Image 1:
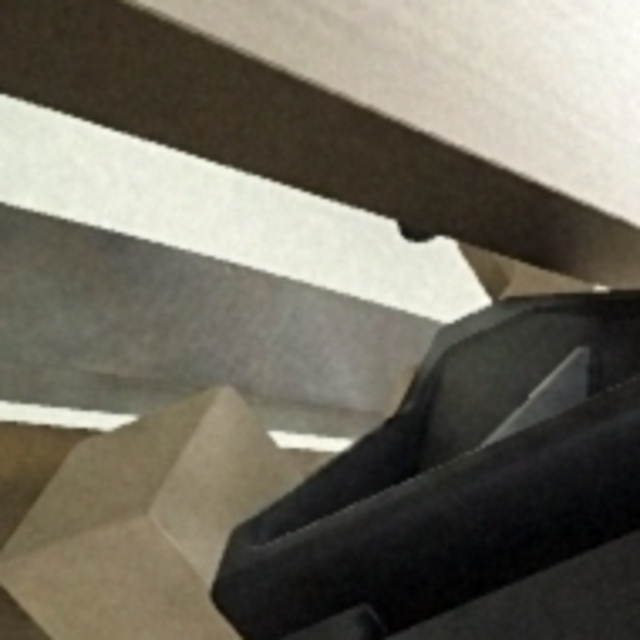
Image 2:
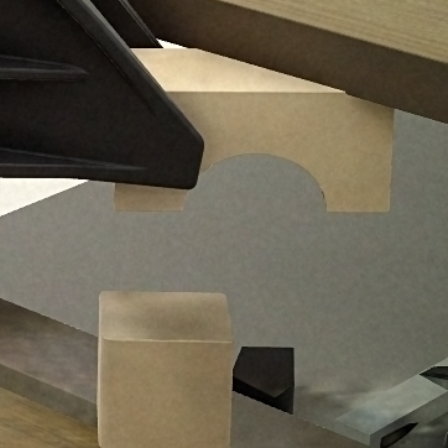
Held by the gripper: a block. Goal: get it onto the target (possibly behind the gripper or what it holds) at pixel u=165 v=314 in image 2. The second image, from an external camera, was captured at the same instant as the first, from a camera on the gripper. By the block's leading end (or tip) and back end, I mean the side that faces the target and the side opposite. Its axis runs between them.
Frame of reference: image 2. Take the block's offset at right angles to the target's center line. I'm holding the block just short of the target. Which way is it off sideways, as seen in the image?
Right.
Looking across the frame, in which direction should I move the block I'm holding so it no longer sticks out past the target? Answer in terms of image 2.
To the left.
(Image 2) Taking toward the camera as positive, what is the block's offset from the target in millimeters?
2 mm
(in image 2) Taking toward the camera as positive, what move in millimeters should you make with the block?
-2 mm
